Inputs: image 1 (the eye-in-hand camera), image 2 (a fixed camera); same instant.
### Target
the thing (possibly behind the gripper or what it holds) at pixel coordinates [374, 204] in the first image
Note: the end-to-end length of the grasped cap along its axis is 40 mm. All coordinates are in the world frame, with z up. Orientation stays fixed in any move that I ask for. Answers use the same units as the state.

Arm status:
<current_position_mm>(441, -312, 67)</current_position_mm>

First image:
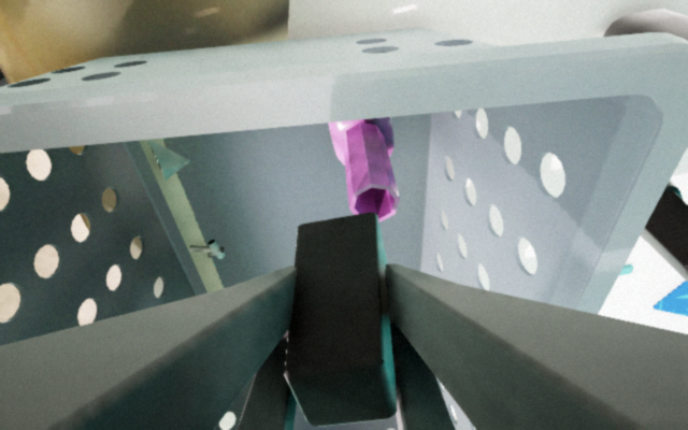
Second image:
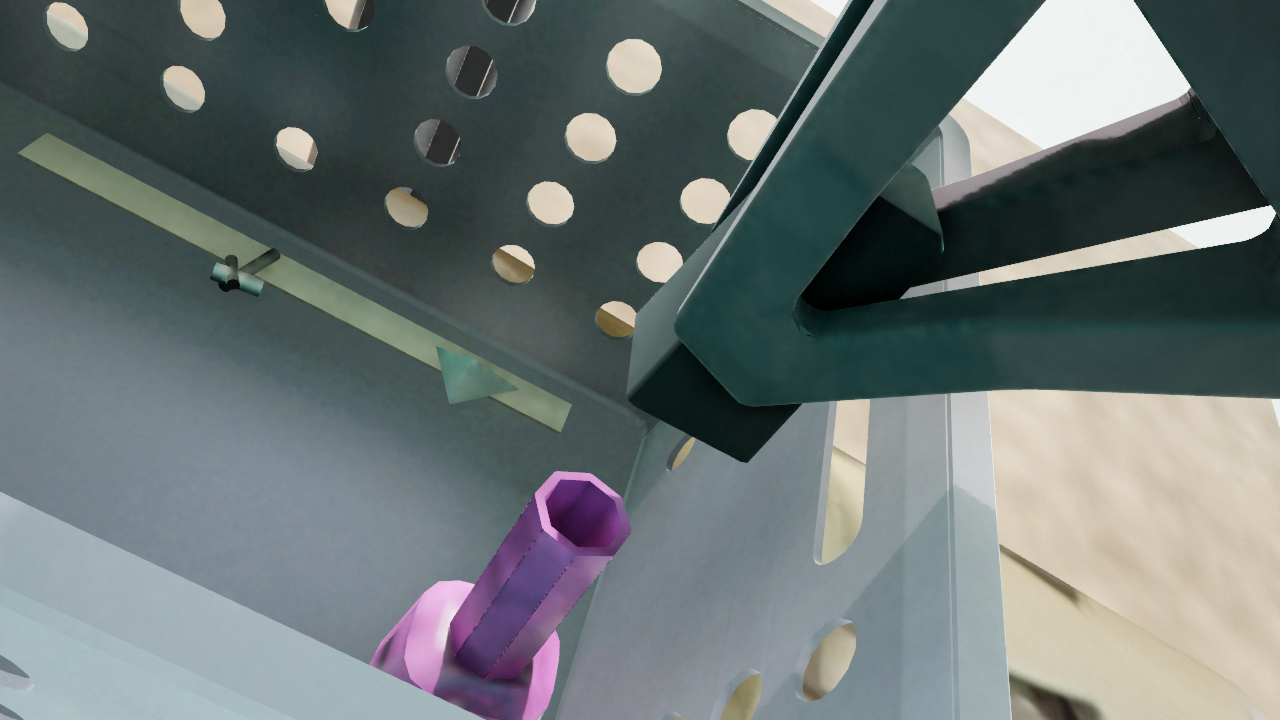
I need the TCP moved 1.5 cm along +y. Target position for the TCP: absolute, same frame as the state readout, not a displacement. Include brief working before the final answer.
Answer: Now at (441, -312, 67)
Move by (0, 15, 0)
x: 441 + 0 = 441
y: -312 + 15 = -297
z: 67 + 0 = 67
Answer: (441, -297, 67)
